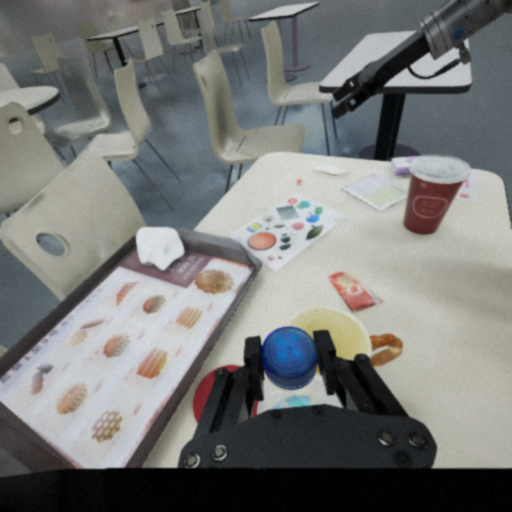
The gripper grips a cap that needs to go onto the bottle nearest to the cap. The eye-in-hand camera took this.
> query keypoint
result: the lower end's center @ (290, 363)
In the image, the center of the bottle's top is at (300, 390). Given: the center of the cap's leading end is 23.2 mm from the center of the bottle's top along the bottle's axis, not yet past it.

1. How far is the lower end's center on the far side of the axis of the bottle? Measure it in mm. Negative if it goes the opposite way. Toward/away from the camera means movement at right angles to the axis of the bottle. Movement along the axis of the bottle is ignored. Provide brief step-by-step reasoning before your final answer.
Lower end at (290, 363), bottle at (300, 390)
Gap along the axis ≈ 23.2 mm
Pushed straight on, it lands at (291, 380)
Its miss has a component of 10.4 px away from the camera
Scale that way ≈ 1.59 px/mm
Offset = 10.4 / 1.59 = 6.5 mm
Answer: +6.5
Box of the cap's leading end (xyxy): [263, 339, 317, 390]
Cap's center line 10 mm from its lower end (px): (289, 355)
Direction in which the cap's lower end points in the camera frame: [0.12, 0.71, 0.70]
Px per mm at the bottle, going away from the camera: 1.6
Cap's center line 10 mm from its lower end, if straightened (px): (289, 355)
